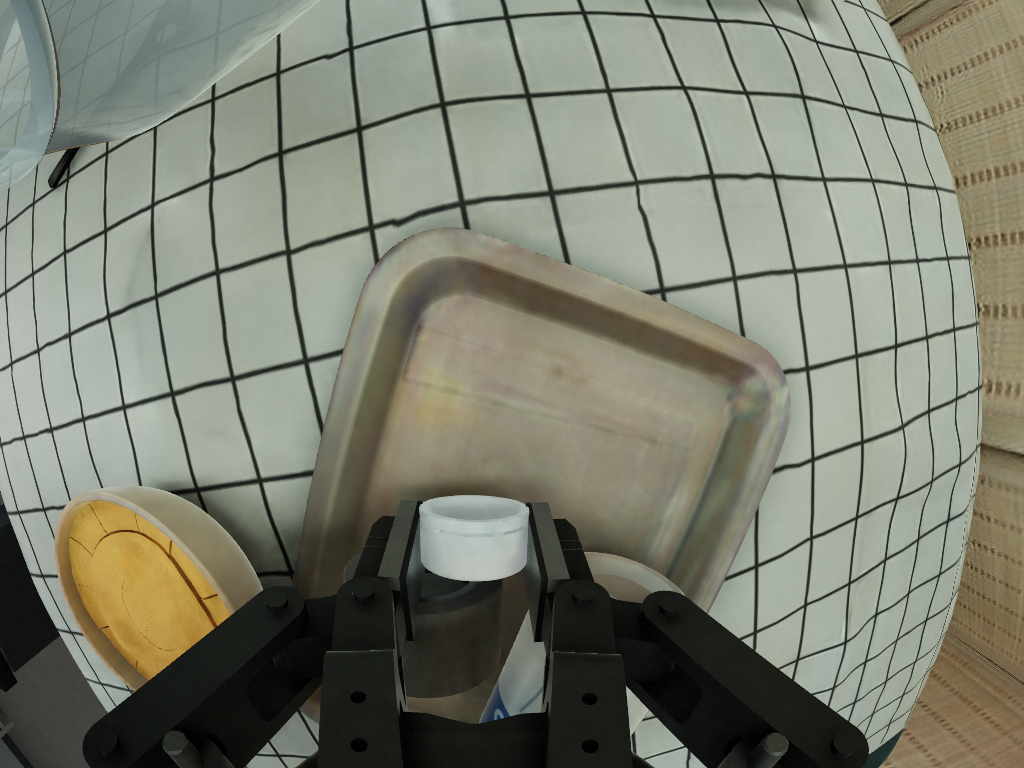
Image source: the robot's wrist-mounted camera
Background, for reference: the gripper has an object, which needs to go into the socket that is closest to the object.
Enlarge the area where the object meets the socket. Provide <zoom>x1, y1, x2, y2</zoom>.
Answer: <zoom>310, 388, 690, 768</zoom>
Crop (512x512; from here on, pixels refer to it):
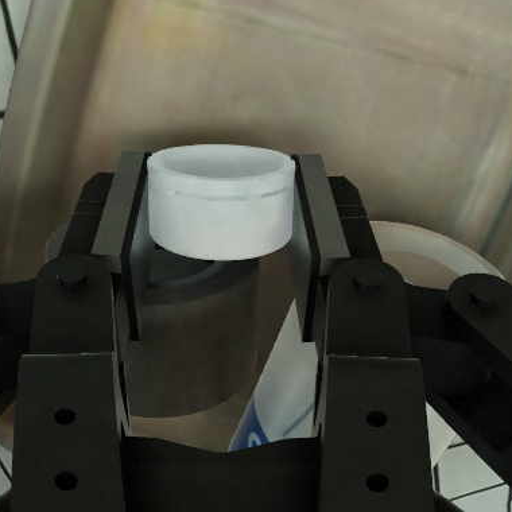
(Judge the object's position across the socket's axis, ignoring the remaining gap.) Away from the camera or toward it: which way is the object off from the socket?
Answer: toward
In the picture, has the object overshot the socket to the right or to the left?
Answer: It has overshot to the right.
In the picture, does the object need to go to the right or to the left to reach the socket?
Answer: It needs to go to the left.
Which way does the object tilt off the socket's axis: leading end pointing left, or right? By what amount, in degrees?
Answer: 0°
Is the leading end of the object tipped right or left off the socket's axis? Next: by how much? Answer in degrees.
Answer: 0°
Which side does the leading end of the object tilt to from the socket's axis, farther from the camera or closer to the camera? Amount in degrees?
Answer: 7° closer
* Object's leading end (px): [220, 234]
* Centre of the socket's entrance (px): [152, 245]
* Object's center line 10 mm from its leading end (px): [221, 190]
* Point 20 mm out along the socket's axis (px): [149, 166]
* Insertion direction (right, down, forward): [-0.04, 0.99, 0.10]
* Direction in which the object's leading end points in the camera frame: [-0.03, 1.00, -0.03]
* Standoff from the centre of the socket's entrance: 0.0074 m
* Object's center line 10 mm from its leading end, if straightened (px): [221, 192]
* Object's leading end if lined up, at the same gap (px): [151, 217]
